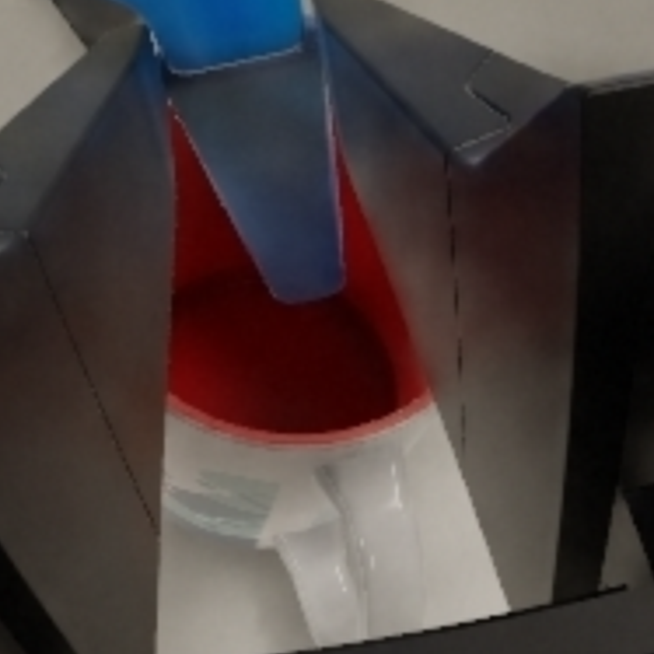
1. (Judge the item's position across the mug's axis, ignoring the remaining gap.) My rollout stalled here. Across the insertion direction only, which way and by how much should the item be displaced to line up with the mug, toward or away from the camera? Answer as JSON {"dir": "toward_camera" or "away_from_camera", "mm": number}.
{"dir": "away_from_camera", "mm": 10.1}
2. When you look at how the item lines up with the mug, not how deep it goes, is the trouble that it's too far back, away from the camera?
No
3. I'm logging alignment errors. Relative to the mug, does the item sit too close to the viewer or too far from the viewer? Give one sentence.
It sits too close to the viewer.
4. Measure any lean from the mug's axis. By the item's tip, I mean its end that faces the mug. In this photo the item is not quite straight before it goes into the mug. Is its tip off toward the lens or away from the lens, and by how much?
Away from the lens, 5.8°
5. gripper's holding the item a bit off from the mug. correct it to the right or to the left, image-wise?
to the left
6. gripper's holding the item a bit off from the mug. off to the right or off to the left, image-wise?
to the right
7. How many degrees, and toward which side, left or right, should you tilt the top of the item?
12.7 degrees, right
